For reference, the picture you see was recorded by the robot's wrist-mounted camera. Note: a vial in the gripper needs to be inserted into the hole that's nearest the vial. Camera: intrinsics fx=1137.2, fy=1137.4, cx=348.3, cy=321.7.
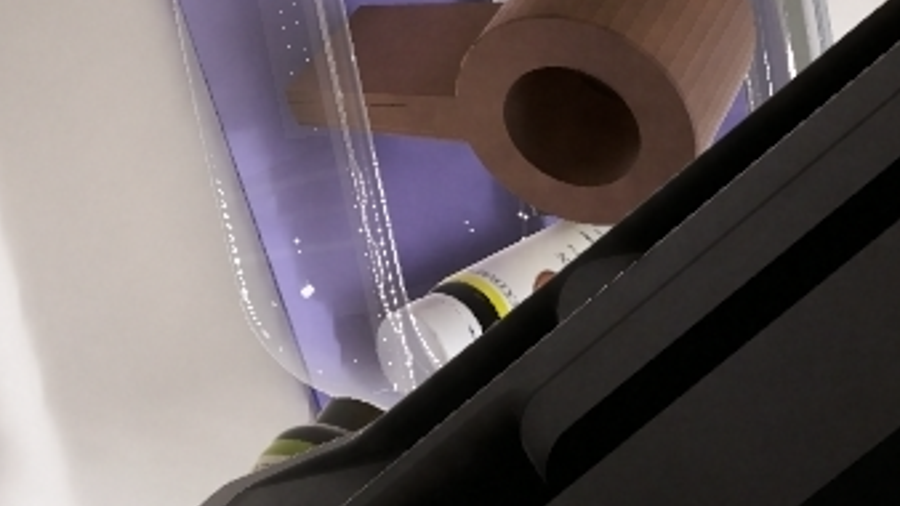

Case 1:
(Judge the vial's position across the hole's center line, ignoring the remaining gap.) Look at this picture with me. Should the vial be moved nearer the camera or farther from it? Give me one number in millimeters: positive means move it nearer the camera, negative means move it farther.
-2 mm
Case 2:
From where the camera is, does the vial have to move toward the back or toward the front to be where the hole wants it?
back
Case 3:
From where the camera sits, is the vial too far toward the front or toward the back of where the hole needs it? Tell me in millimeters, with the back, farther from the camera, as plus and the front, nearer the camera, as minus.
-2 mm
